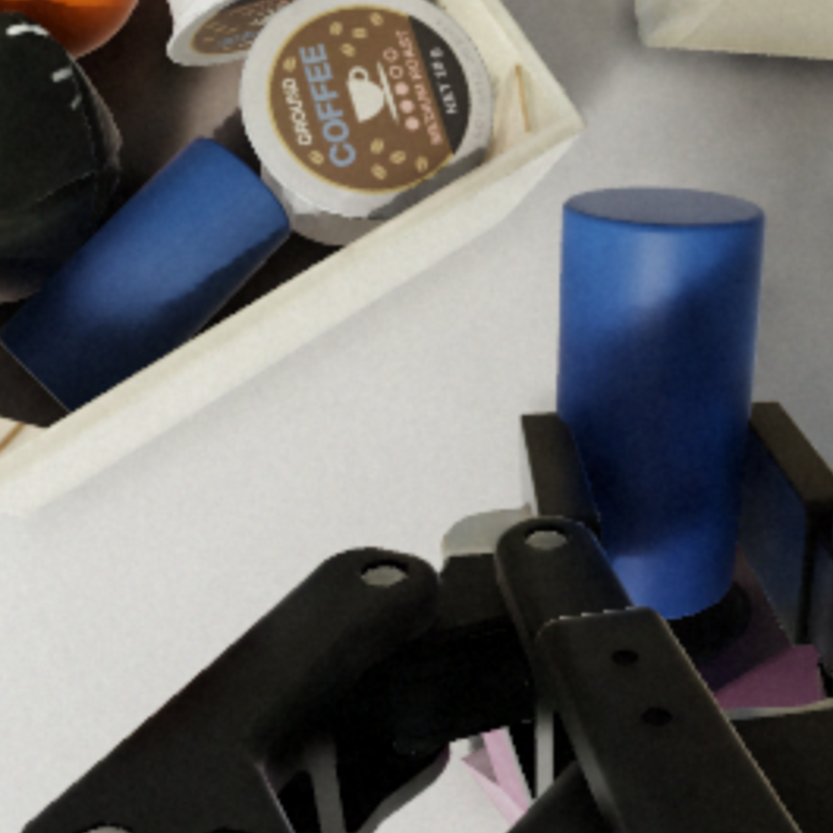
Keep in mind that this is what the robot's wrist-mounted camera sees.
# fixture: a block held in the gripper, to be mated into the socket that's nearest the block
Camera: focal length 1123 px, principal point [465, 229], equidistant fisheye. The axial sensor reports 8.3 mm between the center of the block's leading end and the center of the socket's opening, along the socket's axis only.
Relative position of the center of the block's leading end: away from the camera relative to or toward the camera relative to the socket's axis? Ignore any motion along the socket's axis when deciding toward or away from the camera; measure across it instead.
away
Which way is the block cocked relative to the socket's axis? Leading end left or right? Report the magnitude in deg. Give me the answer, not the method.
15 deg left
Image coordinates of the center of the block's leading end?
[641, 574]
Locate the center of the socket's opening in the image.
[650, 623]
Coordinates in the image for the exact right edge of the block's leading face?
[731, 572]
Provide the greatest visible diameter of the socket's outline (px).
189
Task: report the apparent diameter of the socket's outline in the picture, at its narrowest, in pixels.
99
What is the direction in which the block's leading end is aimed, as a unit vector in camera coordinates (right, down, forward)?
[-0.01, 0.98, 0.22]
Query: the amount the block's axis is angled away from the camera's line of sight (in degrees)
60
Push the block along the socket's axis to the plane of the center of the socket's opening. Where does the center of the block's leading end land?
[650, 616]
